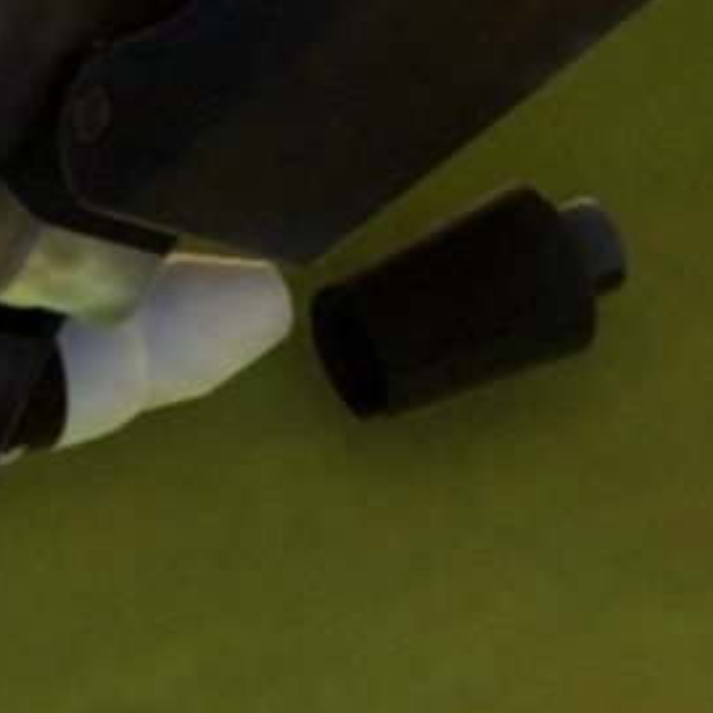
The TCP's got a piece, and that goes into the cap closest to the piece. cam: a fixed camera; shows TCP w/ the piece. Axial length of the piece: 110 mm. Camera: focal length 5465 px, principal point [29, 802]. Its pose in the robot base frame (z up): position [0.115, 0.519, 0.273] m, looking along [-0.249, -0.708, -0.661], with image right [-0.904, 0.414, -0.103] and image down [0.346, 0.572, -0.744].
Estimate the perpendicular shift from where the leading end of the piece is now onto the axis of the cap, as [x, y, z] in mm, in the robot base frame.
[-0.6, 6.1, -5.5]
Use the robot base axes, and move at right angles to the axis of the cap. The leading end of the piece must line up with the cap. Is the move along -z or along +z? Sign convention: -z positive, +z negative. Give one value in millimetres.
5.5
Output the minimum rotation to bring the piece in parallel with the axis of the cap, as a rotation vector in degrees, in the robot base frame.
[-1, 11, 0]
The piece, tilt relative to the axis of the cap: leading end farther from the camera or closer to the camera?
farther
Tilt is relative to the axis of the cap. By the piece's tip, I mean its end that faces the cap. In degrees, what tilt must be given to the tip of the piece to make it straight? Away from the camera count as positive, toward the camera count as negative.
-7.5°
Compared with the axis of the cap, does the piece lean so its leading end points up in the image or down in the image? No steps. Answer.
down
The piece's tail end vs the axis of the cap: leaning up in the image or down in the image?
up
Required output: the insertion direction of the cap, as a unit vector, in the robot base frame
[-1.00, -0.08, 0.02]
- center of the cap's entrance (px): [351, 355]
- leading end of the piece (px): [270, 301]
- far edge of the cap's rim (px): [325, 366]
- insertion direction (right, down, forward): [0.86, -0.40, 0.30]
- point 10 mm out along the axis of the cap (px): [266, 393]
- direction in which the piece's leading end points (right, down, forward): [0.87, -0.26, 0.42]
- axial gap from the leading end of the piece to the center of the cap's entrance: 5.1 mm
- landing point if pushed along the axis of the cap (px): [314, 282]
